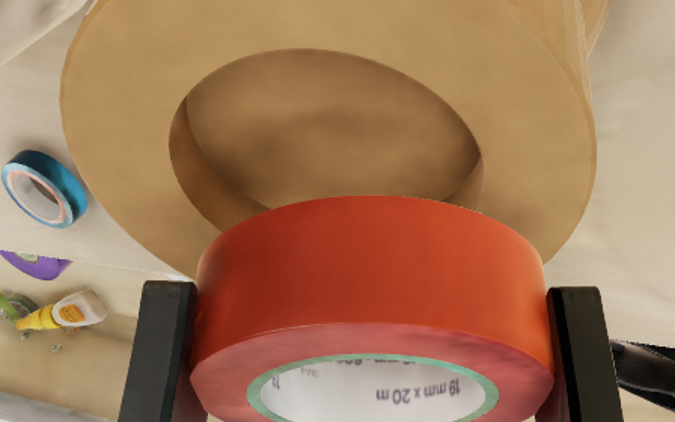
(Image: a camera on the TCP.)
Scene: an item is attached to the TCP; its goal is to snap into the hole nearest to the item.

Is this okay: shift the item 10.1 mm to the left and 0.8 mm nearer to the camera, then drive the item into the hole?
No. Swing the item's tail end 7° to the left and 10° nearer to the camera, pivoting on its leading end. Then make that move, and push it straight in.

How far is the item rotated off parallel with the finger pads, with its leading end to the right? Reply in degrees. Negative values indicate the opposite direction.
0
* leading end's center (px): (371, 282)
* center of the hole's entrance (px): (326, 176)
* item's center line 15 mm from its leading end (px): (371, 374)
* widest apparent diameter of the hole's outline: 319 px
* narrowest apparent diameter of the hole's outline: 217 px
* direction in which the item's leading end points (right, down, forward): [-0.01, -0.86, 0.51]
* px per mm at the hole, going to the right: 5.9
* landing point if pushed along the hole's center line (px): (383, 188)
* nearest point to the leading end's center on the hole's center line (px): (307, 268)
